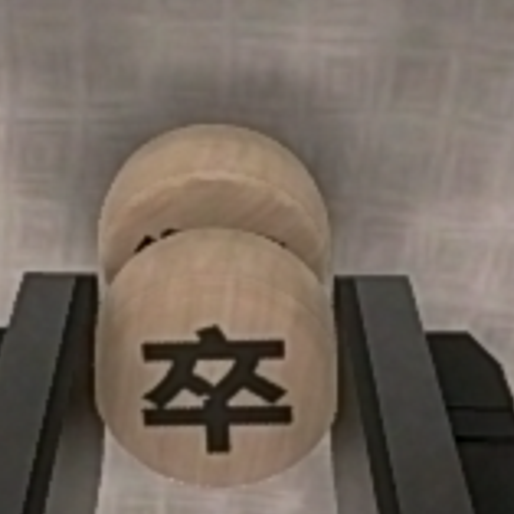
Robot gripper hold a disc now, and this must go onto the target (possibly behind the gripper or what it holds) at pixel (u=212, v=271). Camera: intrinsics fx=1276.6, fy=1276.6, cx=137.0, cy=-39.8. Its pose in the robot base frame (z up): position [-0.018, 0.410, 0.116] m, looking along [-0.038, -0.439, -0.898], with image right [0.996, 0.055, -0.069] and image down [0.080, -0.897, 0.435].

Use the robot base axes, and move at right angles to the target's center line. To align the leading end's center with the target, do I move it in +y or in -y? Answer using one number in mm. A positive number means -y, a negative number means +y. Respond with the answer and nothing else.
-3.1
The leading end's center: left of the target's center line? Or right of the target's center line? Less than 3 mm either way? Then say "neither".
neither
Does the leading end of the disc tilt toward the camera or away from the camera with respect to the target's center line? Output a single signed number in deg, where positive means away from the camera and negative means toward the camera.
8.6
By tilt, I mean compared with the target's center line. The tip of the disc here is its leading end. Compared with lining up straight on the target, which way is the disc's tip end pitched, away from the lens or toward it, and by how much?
Away from the lens, 8.6°
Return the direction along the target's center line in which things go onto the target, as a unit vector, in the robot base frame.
[0.00, 0.00, -1.00]
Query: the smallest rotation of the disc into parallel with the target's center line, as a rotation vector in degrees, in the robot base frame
[9, 0, 0]
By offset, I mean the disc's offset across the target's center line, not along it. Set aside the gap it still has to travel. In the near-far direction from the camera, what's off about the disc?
It's too far from the camera.
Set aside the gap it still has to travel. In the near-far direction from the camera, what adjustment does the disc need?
Move it nearer the camera.
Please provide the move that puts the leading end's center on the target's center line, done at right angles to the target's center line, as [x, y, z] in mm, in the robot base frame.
[-0.7, 3.1, 0.0]
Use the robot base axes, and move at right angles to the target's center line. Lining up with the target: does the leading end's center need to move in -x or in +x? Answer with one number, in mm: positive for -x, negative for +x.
0.7
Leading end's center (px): (216, 325)
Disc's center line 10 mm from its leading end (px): (215, 385)
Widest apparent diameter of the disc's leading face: 233 px
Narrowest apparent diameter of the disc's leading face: 201 px
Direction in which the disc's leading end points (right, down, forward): [0.07, -0.30, 0.95]
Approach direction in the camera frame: [0.07, -0.44, 0.90]
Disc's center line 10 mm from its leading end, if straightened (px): (215, 398)
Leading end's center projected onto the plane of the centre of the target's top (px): (217, 296)
